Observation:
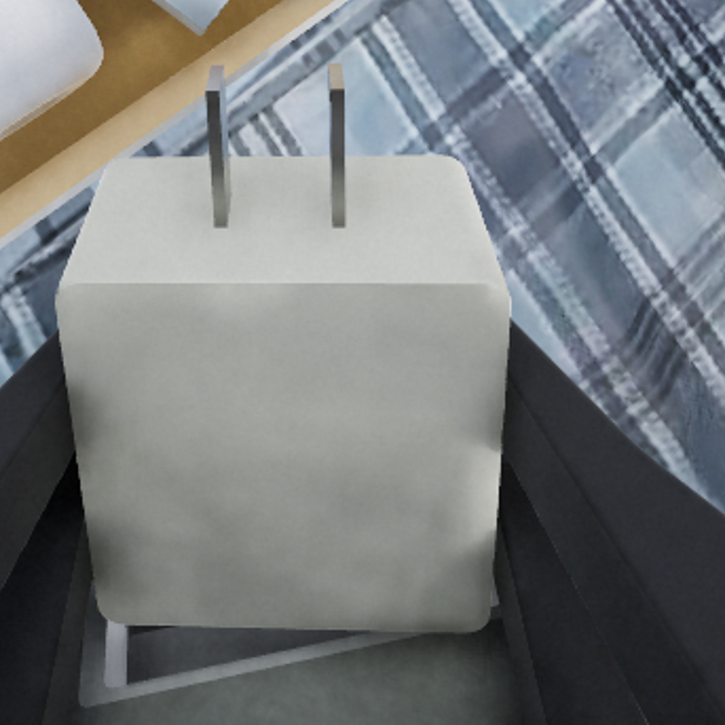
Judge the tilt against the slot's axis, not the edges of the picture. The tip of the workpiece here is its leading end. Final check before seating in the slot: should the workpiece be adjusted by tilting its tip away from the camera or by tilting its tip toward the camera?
It should be adjusted by tilting its tip 8° toward the camera.
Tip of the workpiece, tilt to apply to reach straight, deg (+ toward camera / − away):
8°
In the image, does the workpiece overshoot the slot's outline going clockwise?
Yes.
